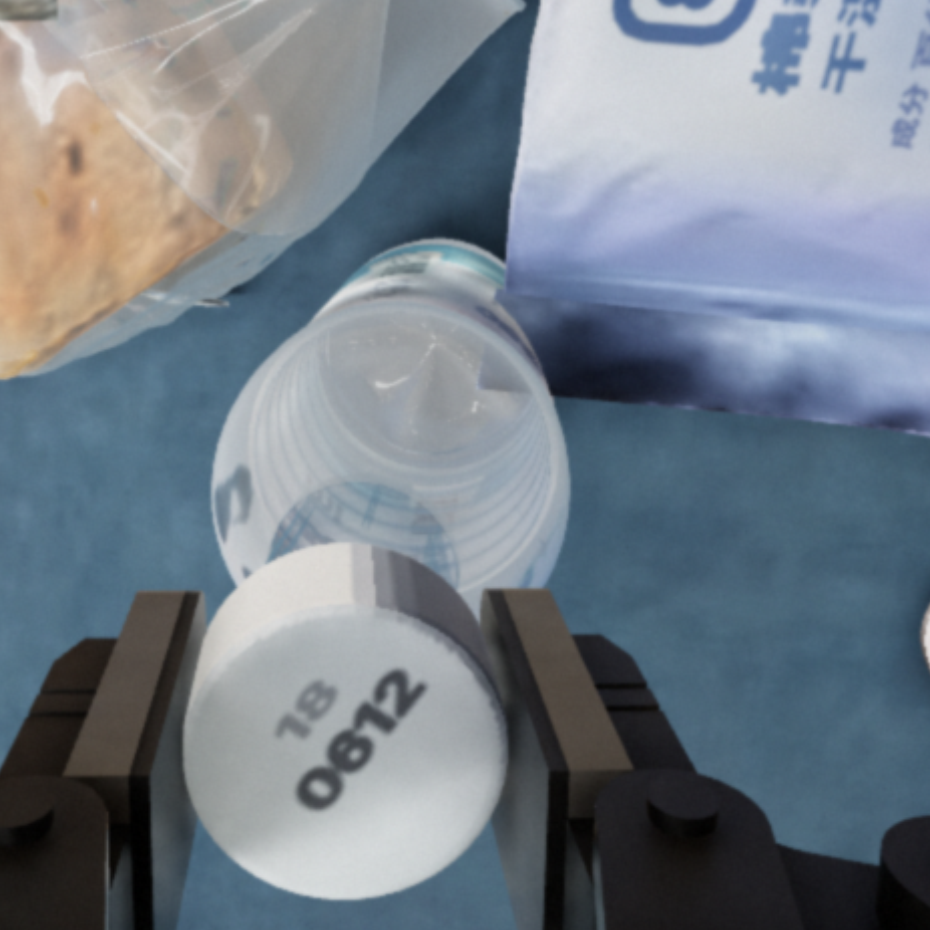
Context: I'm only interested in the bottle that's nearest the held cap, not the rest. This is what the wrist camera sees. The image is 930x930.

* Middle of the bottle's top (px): (348, 615)
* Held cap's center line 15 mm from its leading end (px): (345, 755)
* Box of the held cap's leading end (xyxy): [199, 537, 488, 803]
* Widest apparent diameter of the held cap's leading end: 289 px
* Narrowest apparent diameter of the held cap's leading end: 264 px
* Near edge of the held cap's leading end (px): (384, 542)
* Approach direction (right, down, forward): [0.14, -0.19, 0.97]
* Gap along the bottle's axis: 21.4 mm
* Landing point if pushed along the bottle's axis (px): (370, 587)
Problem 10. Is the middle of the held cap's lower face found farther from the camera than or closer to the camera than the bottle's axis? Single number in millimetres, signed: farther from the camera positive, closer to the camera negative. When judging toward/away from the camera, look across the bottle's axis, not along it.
-4.5
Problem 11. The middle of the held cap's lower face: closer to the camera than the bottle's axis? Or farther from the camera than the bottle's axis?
Closer
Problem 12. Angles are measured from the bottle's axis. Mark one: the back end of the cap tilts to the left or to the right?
right
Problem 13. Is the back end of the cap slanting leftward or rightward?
It slants rightward.
